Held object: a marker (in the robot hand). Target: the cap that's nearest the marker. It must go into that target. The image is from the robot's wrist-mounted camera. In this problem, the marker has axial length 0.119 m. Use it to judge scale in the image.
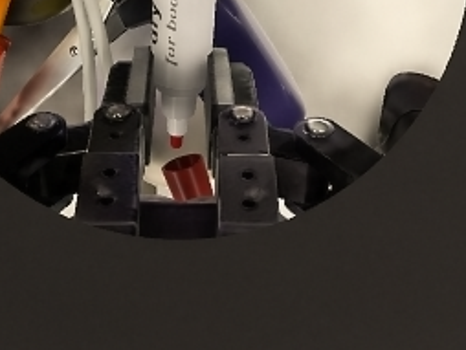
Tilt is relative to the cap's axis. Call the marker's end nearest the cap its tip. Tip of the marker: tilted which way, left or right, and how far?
18.4° to the left
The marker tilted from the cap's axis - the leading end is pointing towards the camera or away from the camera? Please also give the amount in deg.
Away, 17.8 degrees
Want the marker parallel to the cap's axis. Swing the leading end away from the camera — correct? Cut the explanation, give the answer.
No
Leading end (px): [176, 147]
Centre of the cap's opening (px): [182, 162]
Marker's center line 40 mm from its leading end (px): [182, 38]
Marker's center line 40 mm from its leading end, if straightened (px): [138, 35]
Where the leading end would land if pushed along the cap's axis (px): [181, 164]
